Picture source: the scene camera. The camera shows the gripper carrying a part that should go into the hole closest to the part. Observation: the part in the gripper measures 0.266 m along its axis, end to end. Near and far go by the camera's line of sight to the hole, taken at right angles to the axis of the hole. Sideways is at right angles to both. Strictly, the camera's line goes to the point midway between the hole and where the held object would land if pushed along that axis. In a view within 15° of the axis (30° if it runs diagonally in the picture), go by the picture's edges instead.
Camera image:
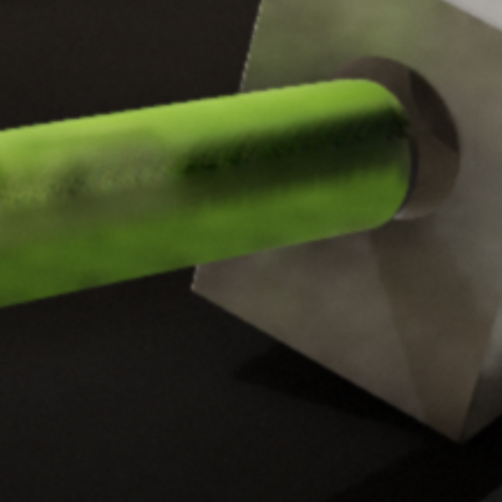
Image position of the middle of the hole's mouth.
[387, 138]
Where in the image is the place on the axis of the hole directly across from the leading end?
[376, 144]
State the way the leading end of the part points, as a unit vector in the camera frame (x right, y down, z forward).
[0.63, -0.12, 0.77]
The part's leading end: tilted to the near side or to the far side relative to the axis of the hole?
near side
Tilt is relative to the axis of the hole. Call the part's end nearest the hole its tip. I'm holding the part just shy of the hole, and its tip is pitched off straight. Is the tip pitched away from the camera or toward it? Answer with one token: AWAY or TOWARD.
TOWARD
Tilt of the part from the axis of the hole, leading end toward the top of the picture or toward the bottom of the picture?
down
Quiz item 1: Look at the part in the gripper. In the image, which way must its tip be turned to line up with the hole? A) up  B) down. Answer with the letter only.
A
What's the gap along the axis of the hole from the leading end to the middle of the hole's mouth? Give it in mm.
3 mm
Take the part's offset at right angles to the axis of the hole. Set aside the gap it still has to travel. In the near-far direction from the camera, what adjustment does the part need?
Move it nearer the camera.
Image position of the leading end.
[369, 151]
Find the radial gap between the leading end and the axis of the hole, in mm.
2 mm
